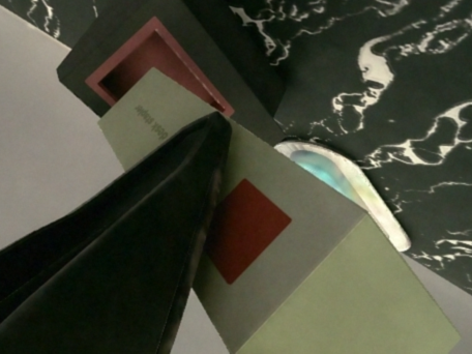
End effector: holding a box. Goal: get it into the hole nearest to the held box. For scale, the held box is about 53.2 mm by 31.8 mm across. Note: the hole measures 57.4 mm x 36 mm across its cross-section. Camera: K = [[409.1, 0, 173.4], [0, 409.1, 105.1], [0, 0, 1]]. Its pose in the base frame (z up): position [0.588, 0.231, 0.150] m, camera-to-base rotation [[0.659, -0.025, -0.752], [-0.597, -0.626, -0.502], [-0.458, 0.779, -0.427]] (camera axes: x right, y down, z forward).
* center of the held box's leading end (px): (166, 134)
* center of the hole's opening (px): (166, 97)
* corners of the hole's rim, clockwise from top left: (96, 83), (156, 28), (225, 109), (174, 157)
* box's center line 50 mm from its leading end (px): (219, 190)
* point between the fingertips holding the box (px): (242, 212)
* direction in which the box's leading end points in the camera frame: [-0.36, -0.30, 0.89]
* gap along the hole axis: 23.3 mm
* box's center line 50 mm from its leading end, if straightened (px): (214, 203)
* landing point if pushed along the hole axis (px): (151, 112)
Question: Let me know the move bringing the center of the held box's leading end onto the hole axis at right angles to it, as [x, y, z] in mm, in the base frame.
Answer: [5.3, 0.6, -8.7]
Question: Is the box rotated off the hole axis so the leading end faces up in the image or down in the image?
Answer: down
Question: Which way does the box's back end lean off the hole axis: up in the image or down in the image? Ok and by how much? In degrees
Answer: up, 5.0°
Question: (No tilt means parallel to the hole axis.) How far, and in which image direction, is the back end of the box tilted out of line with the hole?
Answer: 2.1° to the right
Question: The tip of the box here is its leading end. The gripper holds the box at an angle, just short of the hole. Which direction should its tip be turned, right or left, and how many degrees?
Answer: Right, 2.1 degrees
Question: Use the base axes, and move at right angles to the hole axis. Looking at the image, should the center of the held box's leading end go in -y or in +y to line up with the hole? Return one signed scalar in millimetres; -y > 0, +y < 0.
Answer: -0.6
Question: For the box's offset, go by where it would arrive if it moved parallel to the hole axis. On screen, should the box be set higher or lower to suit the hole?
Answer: higher
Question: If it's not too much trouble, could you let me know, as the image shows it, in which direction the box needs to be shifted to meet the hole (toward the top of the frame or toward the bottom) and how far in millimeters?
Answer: Toward the top of the frame, 6.9 mm
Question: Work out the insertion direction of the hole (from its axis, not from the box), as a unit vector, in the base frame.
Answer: [-0.86, 0.00, -0.52]
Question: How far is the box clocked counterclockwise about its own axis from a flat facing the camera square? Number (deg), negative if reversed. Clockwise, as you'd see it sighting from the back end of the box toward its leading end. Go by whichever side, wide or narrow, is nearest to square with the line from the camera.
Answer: 1.8
